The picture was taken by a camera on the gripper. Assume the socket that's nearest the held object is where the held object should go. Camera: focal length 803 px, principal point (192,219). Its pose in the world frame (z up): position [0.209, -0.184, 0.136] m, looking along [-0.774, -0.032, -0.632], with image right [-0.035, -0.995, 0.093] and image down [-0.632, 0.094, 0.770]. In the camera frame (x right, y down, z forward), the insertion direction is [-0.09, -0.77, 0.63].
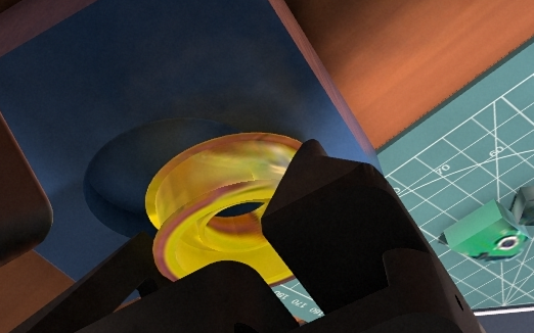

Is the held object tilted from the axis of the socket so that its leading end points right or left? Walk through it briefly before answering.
Leading end at (235,193)
10 mm back along its center line: (242,223)
If it were straight, that would be at (240,222)
The difference has a component of 2.1 px right
At about 3.82 px/mm, that's 2.1 / 3.82 = 0.5 mm
Its back end leans asin(0.5 / 10) = 3° that way, so its leading end points left
Final answer: left

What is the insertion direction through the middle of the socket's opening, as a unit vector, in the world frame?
[0.00, 0.00, -1.00]

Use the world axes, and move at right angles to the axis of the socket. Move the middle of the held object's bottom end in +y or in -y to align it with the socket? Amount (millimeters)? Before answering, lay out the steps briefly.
Move right ≈ -15.2 mm, along [0.07, -1.00, 0.00]
Move away from the camera ≈ -1.3 mm, along [-1.00, -0.07, 0.00]
y: -15.2 × -1.0 + -1.3 × -0.07 = 15.3 mm
Final answer: +y, 15.3 mm

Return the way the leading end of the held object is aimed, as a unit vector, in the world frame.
[0.07, 0.06, -1.00]

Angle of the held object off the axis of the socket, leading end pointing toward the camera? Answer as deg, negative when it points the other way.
4

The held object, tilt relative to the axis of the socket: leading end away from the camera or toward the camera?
toward

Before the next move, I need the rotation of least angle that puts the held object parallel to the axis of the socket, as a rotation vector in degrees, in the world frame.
[-3, 4, 0]

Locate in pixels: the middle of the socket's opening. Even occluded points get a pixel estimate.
(177,186)

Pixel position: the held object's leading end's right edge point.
(324,177)

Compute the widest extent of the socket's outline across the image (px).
188 px

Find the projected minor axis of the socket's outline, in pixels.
124 px

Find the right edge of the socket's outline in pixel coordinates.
(270,173)

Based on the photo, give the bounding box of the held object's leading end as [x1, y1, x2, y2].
[145, 132, 323, 244]

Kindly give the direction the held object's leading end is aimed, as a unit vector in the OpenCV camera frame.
[-0.15, -0.80, 0.58]

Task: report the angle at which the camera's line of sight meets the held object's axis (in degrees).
54°

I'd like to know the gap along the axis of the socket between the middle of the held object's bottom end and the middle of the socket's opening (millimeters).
4.4 mm

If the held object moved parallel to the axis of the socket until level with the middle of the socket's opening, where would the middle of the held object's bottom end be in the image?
(233,181)
